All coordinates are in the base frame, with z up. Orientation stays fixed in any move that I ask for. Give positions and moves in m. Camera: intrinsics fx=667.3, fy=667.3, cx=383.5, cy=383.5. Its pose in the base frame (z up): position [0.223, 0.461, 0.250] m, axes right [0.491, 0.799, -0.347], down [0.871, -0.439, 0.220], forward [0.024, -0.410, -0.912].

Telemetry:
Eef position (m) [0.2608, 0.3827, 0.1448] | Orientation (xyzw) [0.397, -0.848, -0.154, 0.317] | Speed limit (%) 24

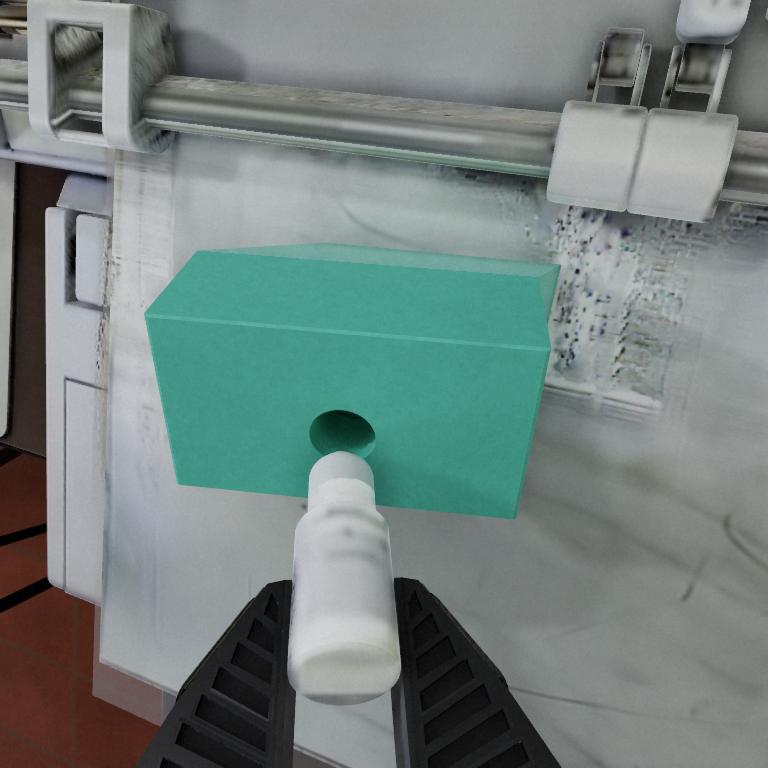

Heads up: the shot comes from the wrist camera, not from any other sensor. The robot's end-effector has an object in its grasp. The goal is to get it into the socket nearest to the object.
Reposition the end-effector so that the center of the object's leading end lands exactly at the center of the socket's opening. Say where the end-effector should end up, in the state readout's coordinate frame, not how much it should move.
[0.2563, 0.3854, 0.1436]
